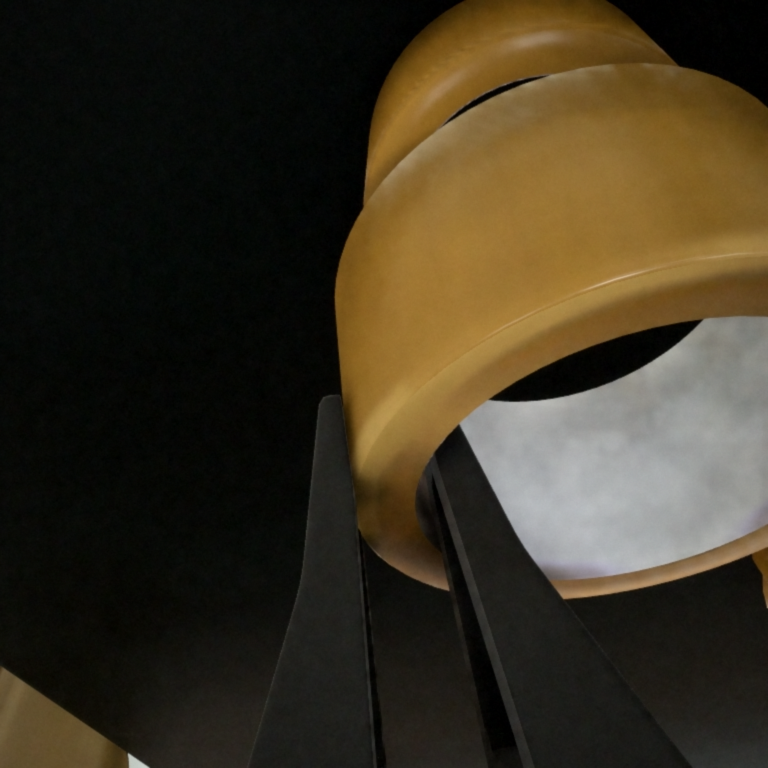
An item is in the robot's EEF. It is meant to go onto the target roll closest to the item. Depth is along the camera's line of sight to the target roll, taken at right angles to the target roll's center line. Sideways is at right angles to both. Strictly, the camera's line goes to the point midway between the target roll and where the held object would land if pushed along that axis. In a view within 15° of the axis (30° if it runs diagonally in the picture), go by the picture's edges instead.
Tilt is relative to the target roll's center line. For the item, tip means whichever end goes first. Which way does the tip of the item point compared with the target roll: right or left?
Left

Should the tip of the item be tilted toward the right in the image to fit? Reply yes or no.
yes

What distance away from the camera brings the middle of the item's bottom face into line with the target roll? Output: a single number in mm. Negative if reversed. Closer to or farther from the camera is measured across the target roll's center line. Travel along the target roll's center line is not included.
9.3

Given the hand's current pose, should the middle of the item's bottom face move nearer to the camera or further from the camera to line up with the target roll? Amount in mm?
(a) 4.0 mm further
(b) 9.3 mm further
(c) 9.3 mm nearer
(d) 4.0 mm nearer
b

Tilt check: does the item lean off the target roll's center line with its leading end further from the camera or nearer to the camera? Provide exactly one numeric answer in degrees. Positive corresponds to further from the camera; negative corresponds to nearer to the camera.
-11

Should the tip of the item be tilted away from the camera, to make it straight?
Yes
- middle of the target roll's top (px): x=538, y=218
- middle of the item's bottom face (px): x=562, y=289
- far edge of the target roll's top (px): x=580, y=347
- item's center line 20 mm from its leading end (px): x=590, y=359
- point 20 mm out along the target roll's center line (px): x=550, y=255
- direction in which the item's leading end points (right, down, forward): [-0.10, -0.76, 0.65]
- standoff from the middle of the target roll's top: 48.7 mm
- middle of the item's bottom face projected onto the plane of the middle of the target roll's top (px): x=529, y=188
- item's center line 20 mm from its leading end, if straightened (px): x=581, y=347
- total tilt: 11°
